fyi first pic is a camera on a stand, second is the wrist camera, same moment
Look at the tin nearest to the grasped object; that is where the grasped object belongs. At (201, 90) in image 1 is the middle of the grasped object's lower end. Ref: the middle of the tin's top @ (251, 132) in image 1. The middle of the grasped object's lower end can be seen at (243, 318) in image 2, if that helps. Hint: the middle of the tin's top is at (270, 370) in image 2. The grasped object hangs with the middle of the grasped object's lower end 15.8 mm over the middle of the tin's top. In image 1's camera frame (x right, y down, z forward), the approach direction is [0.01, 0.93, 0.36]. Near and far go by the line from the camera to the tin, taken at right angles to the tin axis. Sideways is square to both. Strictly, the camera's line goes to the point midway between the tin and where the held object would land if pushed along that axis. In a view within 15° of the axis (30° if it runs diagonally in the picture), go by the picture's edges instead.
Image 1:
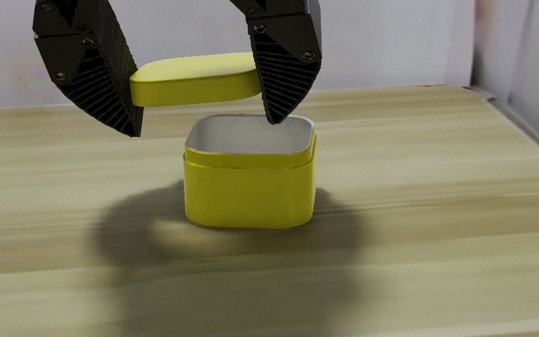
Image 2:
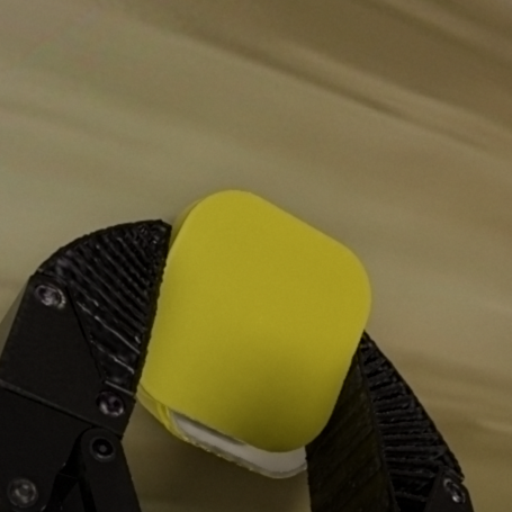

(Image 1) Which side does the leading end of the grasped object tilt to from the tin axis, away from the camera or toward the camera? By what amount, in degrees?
toward, 6 degrees
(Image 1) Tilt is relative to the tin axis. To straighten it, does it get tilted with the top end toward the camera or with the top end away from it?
Top toward
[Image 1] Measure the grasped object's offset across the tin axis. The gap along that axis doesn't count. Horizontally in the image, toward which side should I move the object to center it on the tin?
The right.
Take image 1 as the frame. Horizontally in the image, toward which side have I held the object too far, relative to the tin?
The left.
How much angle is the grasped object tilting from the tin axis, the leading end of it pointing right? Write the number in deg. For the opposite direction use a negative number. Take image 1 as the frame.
5
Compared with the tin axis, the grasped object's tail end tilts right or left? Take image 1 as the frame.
left
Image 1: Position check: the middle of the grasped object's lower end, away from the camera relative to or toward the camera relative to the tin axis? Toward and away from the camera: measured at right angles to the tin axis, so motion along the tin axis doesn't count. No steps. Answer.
away
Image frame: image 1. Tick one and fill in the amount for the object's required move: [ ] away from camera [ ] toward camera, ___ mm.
Toward camera, 11.2 mm
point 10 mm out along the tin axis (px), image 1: (250, 110)
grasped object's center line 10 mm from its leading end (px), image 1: (199, 68)
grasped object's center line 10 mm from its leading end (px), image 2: (258, 319)
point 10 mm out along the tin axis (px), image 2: (286, 378)
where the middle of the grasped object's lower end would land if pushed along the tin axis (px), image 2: (221, 310)
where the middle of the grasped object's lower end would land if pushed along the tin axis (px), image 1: (202, 125)
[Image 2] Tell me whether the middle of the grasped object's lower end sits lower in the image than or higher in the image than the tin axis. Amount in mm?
higher, 9.9 mm
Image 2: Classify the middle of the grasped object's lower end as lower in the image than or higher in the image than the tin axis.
higher
